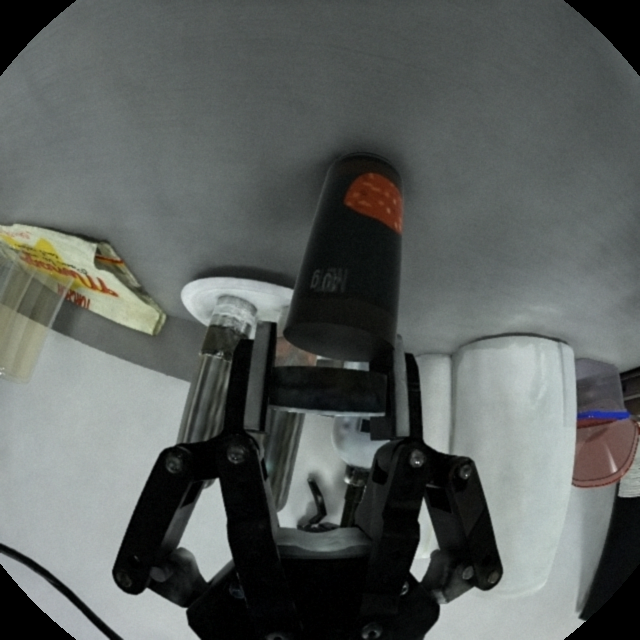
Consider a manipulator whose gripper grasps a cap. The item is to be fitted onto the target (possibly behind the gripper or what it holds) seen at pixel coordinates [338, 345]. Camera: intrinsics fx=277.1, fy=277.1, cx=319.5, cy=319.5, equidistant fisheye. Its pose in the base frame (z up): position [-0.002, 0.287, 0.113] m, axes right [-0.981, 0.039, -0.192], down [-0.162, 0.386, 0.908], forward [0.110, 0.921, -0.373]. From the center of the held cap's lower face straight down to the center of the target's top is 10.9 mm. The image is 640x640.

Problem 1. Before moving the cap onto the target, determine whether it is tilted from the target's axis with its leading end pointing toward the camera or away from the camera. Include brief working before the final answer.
If it were straight, the cap would be seen about 79° from end-on
It's seen about 84° from end-on
Its rear end leans 84 - 79 = 5° away from the camera, so its leading end points toward the camera
Answer: toward
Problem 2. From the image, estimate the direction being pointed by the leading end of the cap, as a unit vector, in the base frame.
[0.12, -0.09, -0.99]
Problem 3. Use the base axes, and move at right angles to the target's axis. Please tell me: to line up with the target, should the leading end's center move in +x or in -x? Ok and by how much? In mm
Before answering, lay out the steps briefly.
Move right ≈ 1.7 mm, along [-1.00, 0.04, 0.00]
Move away from the camera ≈ -0.2 mm, along [0.04, 1.00, 0.00]
x: 1.7 × -1.0 + -0.2 × 0.04 = -1.7 mm
Answer: 1.7 mm -x
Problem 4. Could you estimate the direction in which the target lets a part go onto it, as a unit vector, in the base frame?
[0.00, 0.00, -1.00]
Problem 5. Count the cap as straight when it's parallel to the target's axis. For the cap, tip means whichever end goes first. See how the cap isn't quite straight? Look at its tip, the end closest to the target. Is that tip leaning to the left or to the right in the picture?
Left
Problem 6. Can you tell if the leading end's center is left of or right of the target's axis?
left
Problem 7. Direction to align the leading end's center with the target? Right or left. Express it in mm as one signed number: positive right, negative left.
1.7
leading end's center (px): (327, 374)
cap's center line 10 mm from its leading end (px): (325, 403)
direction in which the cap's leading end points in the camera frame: [0.07, -0.95, 0.30]
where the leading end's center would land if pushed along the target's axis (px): (333, 345)
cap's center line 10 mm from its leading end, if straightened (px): (322, 403)
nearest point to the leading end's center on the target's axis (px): (332, 375)
